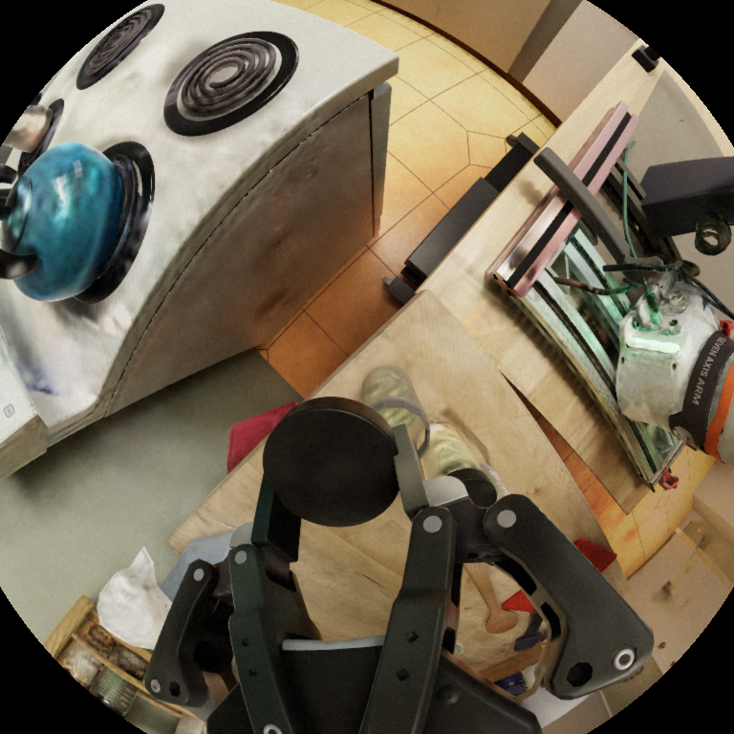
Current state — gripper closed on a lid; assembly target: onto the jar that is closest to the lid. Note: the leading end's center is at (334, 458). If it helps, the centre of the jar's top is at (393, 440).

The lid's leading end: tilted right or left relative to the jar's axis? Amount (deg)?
1 degree right
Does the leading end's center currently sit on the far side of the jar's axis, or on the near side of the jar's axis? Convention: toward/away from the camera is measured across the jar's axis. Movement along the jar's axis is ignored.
Near side
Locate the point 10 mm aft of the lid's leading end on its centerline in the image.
(331, 471)
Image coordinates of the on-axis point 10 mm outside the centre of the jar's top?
(394, 448)
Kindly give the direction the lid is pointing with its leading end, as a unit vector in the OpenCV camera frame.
[0.04, -0.20, 0.98]
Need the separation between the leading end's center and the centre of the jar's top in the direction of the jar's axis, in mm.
57
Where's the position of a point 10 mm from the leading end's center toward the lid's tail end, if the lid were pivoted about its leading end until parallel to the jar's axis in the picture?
(331, 472)
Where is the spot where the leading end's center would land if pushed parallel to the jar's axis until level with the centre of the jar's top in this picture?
(347, 407)
